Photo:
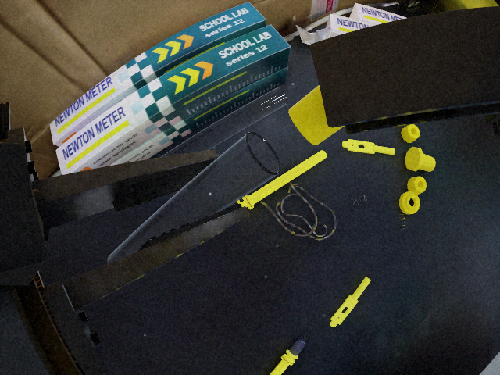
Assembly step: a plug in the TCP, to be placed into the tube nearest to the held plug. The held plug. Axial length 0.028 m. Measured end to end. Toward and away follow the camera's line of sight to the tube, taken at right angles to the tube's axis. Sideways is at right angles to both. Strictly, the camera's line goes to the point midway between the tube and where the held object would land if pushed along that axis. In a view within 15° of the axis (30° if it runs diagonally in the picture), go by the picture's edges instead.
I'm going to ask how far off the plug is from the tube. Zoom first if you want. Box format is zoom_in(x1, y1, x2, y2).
zoom_in(230, 80, 340, 190)
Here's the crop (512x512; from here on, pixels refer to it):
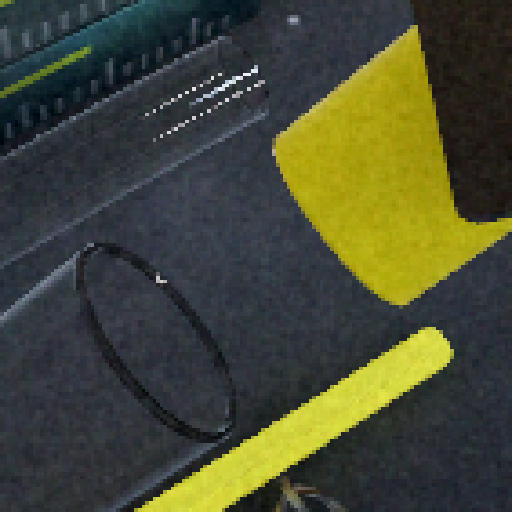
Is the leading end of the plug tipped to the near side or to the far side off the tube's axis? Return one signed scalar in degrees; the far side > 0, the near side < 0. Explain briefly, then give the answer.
If it were straight, the plug would be seen about 78° from end-on
It's seen about 77° from end-on
Its back end leans 78 - 77 = 1° to the near side, so its leading end points to the far side
=> 1
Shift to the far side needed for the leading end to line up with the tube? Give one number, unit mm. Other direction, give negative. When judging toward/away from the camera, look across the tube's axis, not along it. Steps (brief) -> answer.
Leading end at (339, 222), tube at (162, 338)
Gap along the axis ≈ 16.4 mm
Pushed straight in, it lands at (179, 337)
Its miss has a component of 13.4 px to the far side
Scale that way ≈ 4.77 px/mm
Offset = 13.4 / 4.77 = 2.8 mm
=> -2.8
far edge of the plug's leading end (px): (356, 209)
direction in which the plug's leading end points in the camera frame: [-0.70, 0.51, 0.51]
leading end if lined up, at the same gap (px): (327, 218)
